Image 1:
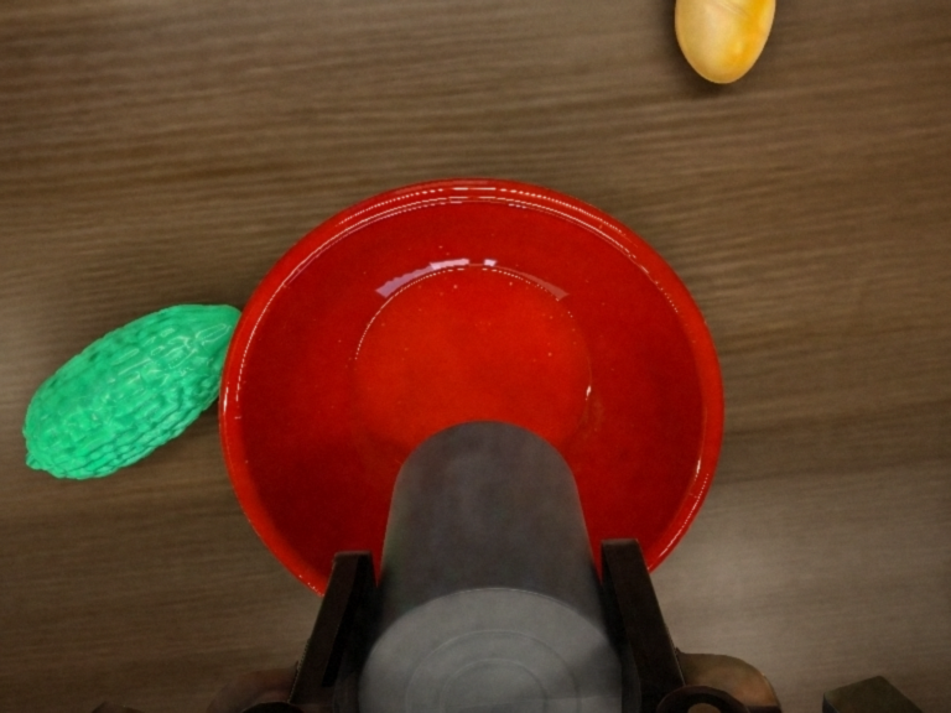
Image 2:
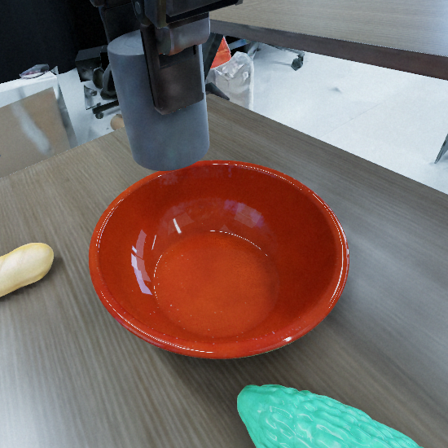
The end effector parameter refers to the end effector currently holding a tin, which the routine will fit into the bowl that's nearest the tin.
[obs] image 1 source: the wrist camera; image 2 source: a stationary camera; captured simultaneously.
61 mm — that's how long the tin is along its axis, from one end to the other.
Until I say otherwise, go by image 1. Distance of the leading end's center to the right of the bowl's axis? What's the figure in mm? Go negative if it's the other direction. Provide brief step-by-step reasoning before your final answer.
Leading end at x=486, y=504, bowl at x=472, y=437
Gap along the axis ≈ 67.7 mm
Pushed straight in, it lands at x=481, y=394
Its miss has a component of 10.5 px to the right
Scale that way ≈ 3.18 px/mm
Offset = 10.5 / 3.18 = 3.3 mm
So: 3.3
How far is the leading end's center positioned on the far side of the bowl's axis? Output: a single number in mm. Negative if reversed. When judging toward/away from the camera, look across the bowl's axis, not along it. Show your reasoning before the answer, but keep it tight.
Image 1: leading end at x=486, y=504, bowl at x=472, y=437
Image 2: leading end at x=170, y=148, bowl at x=207, y=228
Let g be the gap along the axis, d the offset away from image 1's camera, and s the offset to the right in image 1
s ≈ 3.3 mm
In image 1 it looks 15.3 mm out along the axis: 0.42 g + 0.91 d - 0.01 s = 15.3
In image 2 it looks 44.7 mm out along the axis: 0.7 g + 0.32 d + 0.64 s = 44.7
Solving: g = 67.3 mm, d = -14.2 mm
So: -14.2
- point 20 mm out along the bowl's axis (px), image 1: x=472, y=466
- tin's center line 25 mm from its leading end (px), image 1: x=487, y=569
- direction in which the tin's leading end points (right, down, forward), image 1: [0.00, -0.34, 0.94]
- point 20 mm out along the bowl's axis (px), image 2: x=204, y=206
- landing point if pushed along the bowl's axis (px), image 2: x=185, y=234
